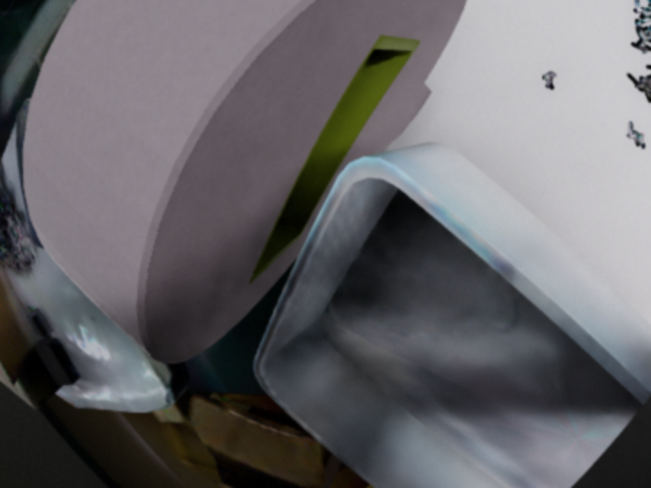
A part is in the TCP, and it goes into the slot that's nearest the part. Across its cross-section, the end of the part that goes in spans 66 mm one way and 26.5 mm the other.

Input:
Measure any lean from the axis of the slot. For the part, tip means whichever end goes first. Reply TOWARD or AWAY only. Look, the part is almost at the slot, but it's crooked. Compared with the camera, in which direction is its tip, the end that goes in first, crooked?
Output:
AWAY
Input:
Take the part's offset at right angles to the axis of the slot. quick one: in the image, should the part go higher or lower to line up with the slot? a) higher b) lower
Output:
a
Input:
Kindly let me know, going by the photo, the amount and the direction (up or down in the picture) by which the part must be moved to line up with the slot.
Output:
Up, 19 mm
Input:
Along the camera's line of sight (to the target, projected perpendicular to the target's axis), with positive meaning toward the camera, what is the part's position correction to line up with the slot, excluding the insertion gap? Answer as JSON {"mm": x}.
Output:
{"mm": -16}
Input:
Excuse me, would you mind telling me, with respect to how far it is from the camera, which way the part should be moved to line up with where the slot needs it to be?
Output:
Farther from the camera
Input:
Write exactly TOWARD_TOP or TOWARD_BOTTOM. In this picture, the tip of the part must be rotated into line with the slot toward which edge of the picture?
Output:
TOWARD_BOTTOM
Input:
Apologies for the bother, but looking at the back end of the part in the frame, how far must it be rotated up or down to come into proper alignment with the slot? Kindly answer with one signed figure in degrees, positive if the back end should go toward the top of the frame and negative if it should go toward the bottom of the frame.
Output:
+4.3°
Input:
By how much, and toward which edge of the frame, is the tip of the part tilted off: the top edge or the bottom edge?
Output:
4.3° toward the top edge
